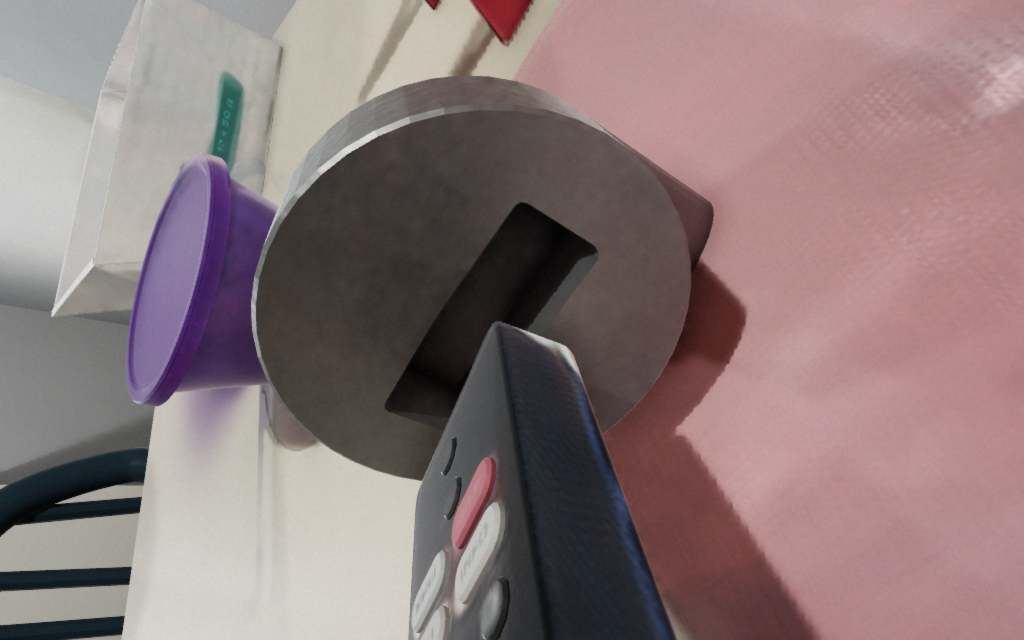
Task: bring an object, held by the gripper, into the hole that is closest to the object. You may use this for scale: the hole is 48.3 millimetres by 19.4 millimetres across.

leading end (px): (487, 420)
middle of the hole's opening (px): (486, 332)
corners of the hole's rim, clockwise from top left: (515, 196), (606, 248), (464, 437), (377, 408)
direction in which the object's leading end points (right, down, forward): [-0.10, -0.49, 0.87]
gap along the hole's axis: 8.3 mm
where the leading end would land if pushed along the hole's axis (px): (480, 391)
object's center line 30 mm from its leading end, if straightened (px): (521, 564)
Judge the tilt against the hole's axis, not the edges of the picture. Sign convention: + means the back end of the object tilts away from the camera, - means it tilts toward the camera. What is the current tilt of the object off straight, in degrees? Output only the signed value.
-4
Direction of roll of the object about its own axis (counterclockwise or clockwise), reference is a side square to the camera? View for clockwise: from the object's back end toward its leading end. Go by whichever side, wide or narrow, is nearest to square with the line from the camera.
clockwise
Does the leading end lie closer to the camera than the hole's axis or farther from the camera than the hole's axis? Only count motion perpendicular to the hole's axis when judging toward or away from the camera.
farther
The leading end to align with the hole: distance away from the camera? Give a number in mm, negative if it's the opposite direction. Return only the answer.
-13.3
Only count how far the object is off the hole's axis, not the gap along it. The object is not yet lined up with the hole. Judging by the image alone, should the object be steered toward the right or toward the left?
Toward the right
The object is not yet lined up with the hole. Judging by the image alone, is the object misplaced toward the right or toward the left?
Toward the left
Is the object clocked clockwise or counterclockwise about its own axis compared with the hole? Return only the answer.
counterclockwise
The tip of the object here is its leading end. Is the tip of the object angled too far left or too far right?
Too far right
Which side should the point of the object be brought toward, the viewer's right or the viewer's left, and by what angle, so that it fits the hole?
The viewer's left, 5°
